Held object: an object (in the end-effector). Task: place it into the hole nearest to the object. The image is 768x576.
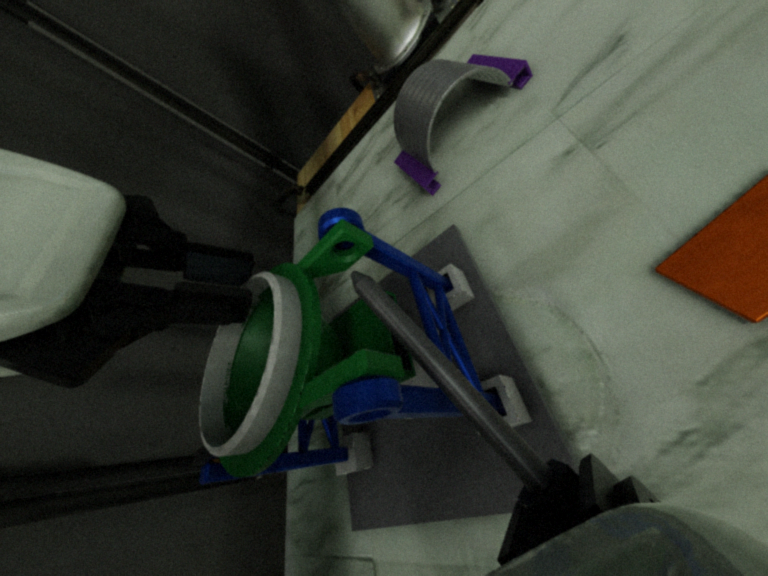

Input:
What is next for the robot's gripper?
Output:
Swing the object's back end 28° to the left and 5° toward the viewer, pivoting on its leading end. Shift the object 2 mm to the left and 5 mm toward the viewer. Then slide it straight in.
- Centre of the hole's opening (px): (345, 252)
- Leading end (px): (353, 273)
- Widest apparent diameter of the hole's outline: 28 px
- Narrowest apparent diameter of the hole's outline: 19 px
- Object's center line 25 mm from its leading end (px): (381, 303)
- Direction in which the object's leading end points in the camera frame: [-0.64, -0.68, 0.37]
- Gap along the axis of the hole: 12 mm
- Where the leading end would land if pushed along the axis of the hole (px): (350, 257)
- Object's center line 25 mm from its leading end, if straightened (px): (359, 310)
